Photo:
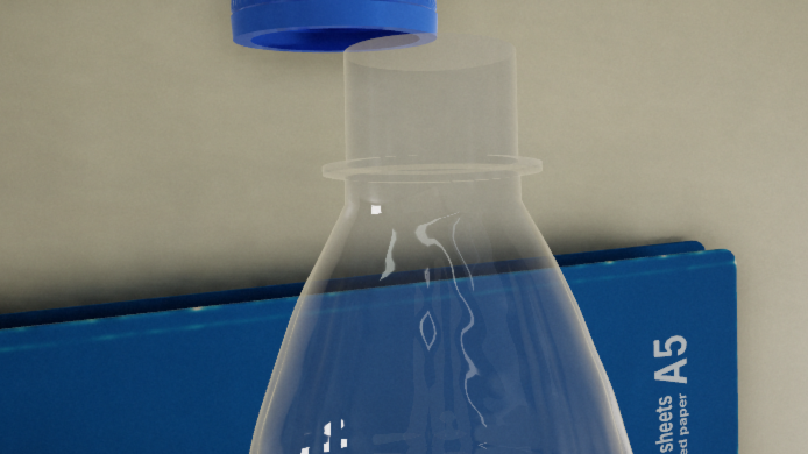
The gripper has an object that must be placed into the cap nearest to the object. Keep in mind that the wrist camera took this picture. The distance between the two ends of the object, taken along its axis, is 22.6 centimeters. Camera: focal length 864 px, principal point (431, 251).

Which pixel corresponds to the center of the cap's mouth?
(336, 40)
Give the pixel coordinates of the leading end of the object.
(429, 53)
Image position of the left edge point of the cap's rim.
(251, 42)
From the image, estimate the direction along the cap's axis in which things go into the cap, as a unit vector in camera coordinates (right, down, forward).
[-0.03, -0.99, -0.11]
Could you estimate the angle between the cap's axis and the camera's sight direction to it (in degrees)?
83°
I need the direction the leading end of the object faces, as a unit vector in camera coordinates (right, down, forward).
[-0.02, -1.00, -0.01]
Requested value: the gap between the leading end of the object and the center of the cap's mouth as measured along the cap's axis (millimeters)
3 mm
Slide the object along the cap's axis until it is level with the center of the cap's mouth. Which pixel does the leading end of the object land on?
(429, 30)
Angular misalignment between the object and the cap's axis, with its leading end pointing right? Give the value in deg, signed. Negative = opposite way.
0
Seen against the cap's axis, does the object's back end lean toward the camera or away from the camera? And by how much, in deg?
Toward, 6°
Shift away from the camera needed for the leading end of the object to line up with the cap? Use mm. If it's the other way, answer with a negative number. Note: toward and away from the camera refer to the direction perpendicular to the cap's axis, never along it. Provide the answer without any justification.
9
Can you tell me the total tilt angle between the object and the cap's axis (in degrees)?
6°
